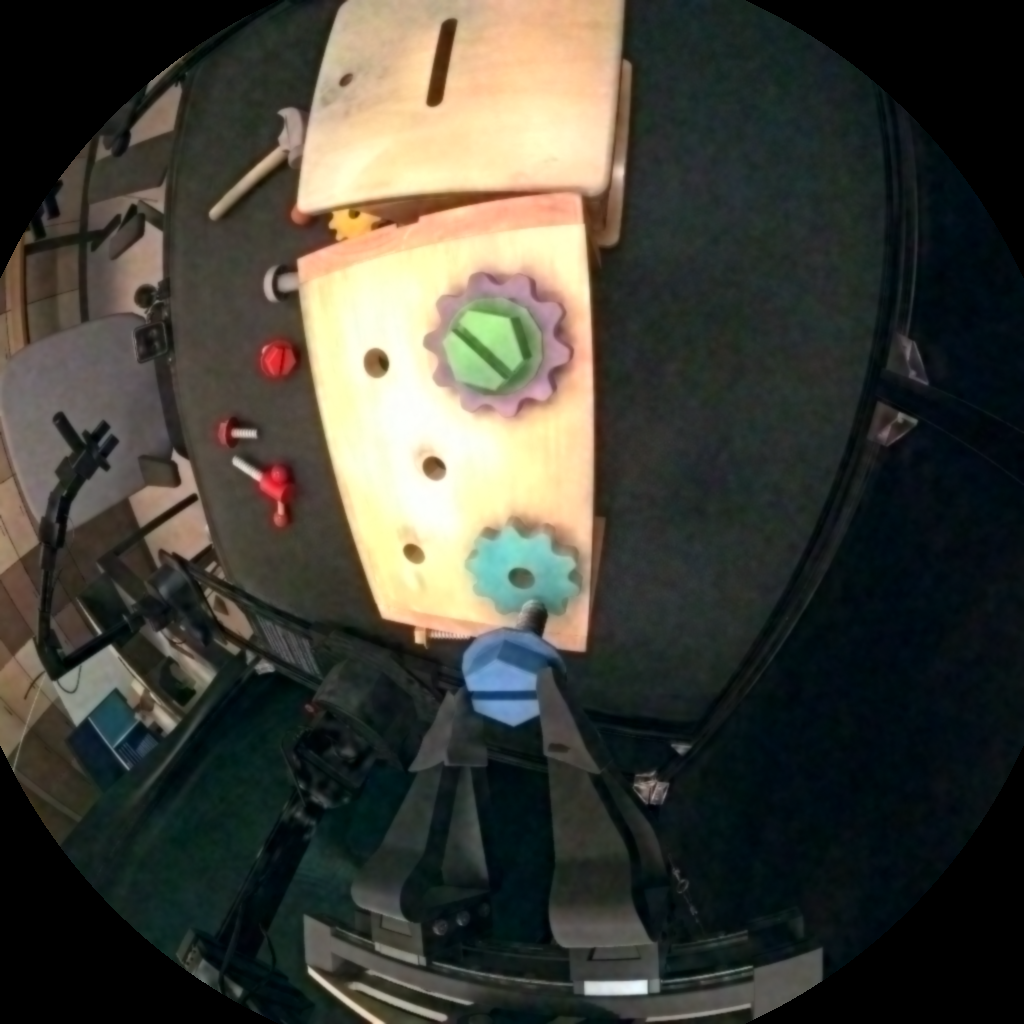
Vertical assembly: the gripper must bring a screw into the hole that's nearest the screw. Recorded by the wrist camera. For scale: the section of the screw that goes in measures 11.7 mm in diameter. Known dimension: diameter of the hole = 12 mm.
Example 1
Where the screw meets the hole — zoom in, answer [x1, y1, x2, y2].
[460, 530, 630, 700]
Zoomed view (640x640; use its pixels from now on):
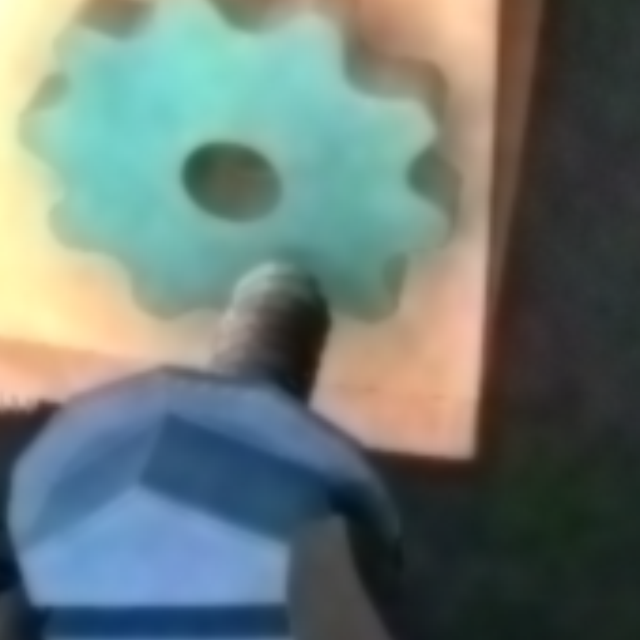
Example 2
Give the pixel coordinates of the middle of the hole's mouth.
(231, 183)
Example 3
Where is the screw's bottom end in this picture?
(280, 300)
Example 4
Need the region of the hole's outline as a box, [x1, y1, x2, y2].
[182, 142, 281, 223]
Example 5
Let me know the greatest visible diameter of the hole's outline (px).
102
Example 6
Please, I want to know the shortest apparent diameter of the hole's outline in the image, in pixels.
76
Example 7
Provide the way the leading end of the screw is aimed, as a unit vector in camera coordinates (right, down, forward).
[0.21, -0.22, 0.95]
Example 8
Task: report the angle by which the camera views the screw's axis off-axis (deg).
28.5
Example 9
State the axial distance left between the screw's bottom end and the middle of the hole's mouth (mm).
9
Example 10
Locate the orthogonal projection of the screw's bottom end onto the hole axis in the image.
(211, 233)
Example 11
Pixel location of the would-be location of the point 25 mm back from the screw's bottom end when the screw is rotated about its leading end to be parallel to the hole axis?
(225, 461)
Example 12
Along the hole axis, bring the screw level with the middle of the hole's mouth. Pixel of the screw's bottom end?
(296, 250)
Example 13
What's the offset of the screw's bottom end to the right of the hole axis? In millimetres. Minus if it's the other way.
+10
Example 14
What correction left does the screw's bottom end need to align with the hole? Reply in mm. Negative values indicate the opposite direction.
+10
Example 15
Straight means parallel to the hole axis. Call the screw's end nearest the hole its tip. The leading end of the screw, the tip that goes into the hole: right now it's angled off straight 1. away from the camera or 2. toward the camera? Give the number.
1
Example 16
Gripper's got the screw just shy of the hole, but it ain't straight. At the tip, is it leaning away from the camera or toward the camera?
Away
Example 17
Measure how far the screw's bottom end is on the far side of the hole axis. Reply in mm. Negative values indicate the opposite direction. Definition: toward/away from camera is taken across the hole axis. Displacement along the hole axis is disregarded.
+7
